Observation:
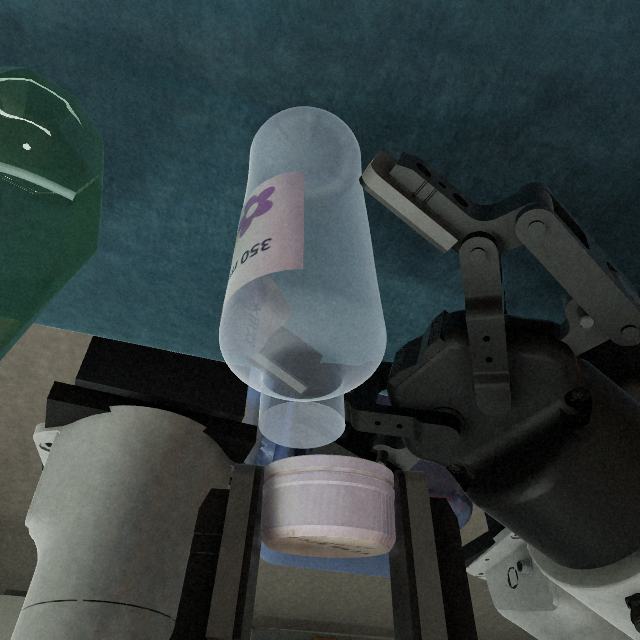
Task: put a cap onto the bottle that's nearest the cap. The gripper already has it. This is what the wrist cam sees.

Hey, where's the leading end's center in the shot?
[328, 474]

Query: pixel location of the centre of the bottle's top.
[301, 426]

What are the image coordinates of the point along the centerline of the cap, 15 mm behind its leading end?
[326, 538]

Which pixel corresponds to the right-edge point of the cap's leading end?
[393, 477]

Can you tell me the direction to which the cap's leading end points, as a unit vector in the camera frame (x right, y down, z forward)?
[0.04, -0.84, 0.54]

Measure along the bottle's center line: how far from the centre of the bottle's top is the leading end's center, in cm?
1.9 cm

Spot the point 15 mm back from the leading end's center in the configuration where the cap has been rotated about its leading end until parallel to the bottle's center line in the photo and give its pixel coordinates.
[329, 534]

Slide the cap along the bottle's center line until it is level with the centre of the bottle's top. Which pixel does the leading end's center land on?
[327, 412]

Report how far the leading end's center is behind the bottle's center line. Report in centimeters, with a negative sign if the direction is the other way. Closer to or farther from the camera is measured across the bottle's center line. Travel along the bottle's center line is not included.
-0.7

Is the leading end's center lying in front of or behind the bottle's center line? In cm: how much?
In front, 0.7 cm

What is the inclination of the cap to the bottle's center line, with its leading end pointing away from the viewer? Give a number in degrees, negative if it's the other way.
-11.5

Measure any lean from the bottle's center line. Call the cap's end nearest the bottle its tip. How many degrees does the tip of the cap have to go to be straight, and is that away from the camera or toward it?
11.5°, away from the camera
